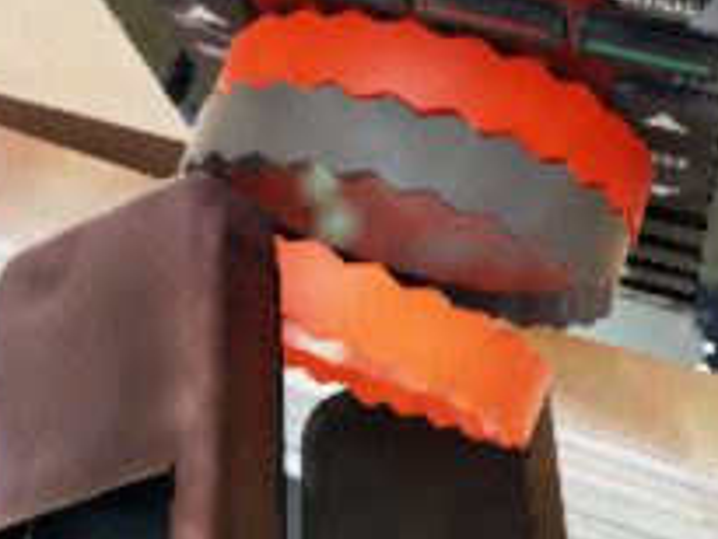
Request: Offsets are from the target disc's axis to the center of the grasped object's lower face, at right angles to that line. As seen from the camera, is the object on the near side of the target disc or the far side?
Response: far
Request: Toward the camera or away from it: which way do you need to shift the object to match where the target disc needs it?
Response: Toward
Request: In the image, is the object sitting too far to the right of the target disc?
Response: No
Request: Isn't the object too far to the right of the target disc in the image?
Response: No
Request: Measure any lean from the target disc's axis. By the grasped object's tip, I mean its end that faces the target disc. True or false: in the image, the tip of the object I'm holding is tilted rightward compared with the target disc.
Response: True
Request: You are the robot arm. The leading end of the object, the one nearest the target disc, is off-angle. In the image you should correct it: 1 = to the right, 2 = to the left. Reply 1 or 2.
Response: 2
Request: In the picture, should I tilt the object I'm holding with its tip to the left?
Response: Yes
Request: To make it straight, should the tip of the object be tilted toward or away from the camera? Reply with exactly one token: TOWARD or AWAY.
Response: AWAY
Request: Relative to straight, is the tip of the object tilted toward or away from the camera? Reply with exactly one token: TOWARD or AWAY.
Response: TOWARD
